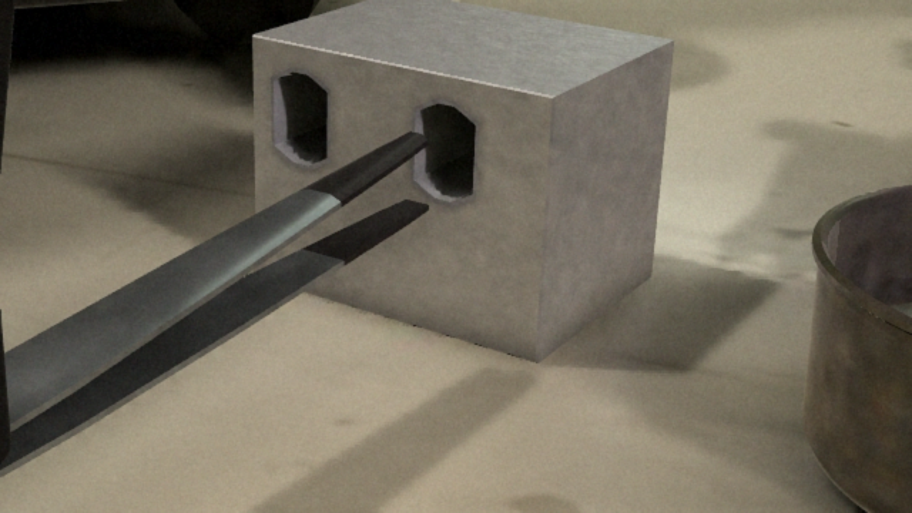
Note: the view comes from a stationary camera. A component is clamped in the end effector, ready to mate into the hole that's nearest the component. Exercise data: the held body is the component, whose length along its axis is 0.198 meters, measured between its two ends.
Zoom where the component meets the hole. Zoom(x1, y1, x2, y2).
zoom(130, 70, 480, 420)
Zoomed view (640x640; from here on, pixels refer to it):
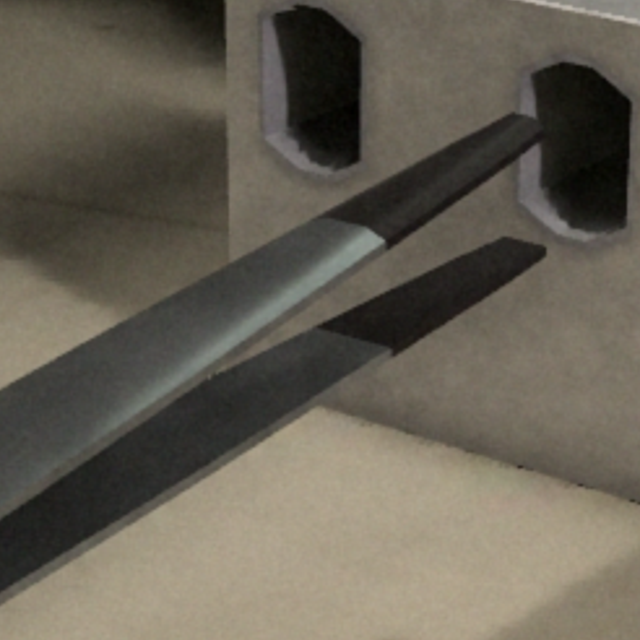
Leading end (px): [524, 187]
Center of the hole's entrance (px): [574, 152]
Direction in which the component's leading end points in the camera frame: [0.53, -0.37, 0.77]
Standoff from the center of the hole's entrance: 13.9 mm
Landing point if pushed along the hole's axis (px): [595, 153]

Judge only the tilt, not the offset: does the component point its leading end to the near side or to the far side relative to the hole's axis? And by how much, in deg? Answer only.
Near side, 2°

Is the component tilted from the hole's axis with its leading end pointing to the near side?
Yes

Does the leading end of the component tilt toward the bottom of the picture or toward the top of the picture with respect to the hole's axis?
Up

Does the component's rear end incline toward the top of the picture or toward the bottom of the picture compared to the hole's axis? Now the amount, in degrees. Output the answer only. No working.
Down, 3°

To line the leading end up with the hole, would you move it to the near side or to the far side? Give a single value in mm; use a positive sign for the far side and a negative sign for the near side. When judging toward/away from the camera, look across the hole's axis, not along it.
2.5

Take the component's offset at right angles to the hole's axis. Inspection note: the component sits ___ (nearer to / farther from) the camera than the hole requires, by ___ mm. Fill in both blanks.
Nearer to, 2.5 mm
